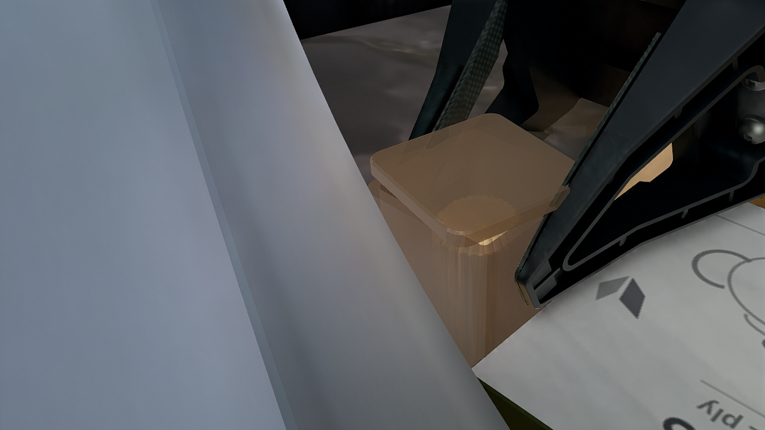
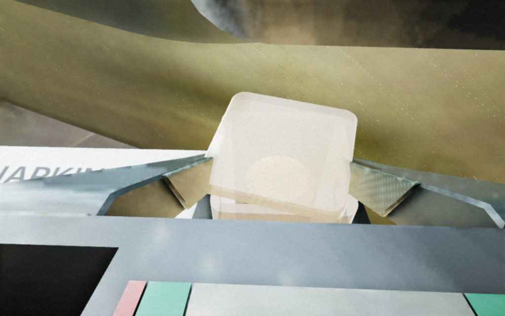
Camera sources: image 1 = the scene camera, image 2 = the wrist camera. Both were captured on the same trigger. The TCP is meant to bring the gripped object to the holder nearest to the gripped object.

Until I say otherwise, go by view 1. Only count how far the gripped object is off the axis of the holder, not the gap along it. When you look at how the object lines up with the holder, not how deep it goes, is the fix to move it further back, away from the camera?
Yes

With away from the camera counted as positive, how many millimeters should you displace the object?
0.7 mm

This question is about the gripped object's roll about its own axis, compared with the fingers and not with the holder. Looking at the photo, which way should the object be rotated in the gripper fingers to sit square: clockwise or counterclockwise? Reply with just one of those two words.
counterclockwise

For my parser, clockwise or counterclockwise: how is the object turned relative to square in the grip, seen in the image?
clockwise

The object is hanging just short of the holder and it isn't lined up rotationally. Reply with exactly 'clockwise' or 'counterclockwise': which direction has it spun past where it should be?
clockwise
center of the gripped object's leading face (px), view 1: [477, 179]
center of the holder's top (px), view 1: [476, 183]
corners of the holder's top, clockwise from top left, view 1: [359, 187], [469, 124], [597, 179], [486, 260]
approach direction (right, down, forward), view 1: [0.08, 0.80, 0.59]
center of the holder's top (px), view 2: [283, 157]
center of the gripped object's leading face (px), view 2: [281, 152]
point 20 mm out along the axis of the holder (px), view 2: [289, 105]
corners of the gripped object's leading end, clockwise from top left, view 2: [235, 97], [356, 119], [343, 225], [193, 190]
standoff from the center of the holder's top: 1.8 mm
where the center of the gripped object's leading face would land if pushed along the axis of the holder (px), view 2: [281, 156]
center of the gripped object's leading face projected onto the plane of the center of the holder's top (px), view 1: [477, 185]
